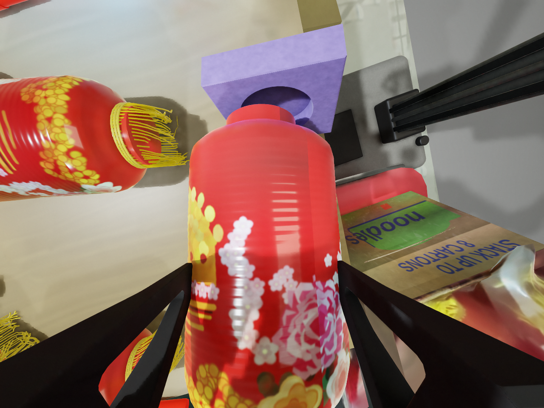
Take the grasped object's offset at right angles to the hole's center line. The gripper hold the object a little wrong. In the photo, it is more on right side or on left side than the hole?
Left side

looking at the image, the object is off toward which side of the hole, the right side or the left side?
the left side

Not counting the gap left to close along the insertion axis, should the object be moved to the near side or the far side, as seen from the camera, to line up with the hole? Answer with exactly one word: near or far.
far

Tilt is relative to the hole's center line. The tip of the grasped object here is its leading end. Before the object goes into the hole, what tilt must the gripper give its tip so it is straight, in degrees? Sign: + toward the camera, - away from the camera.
-3°
